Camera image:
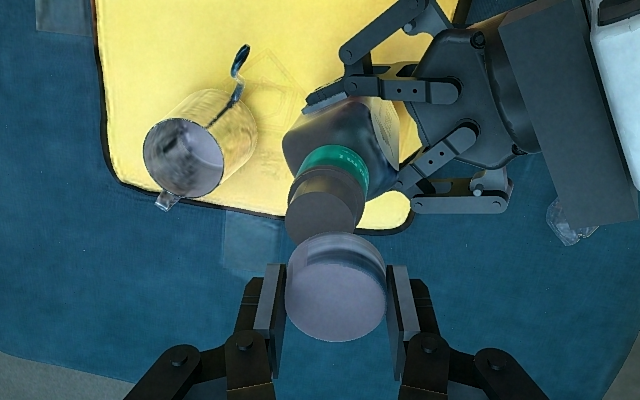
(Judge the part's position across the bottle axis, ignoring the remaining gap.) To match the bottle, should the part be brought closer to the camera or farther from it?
Closer
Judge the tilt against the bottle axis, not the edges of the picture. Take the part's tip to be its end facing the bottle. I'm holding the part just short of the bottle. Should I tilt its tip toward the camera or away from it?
Away from the camera.
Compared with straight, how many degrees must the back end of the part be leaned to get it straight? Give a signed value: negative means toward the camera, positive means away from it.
-2.5°
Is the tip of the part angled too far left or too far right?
Too far left
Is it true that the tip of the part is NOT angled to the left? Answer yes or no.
no
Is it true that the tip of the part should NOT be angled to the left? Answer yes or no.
yes
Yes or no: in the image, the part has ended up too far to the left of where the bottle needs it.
No
